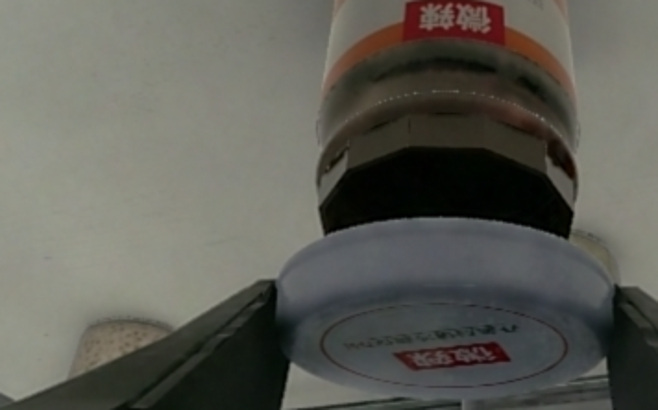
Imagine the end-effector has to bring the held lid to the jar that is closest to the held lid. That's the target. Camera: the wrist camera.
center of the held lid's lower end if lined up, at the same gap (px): (443, 327)
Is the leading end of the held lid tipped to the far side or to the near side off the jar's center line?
near side
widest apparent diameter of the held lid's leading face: 337 px
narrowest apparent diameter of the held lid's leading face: 136 px
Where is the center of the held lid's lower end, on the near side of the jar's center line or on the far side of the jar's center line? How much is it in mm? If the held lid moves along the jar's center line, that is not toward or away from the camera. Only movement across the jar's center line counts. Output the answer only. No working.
near side, 11.6 mm
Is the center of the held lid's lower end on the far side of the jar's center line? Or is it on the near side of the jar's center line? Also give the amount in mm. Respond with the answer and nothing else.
near side, 11.6 mm
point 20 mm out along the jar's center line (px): (443, 310)
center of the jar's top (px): (445, 231)
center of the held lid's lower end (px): (444, 296)
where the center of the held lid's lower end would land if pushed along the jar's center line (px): (447, 198)
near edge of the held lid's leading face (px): (447, 215)
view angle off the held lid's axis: 67 degrees
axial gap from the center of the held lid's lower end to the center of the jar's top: 23.9 mm
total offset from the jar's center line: 11.6 mm
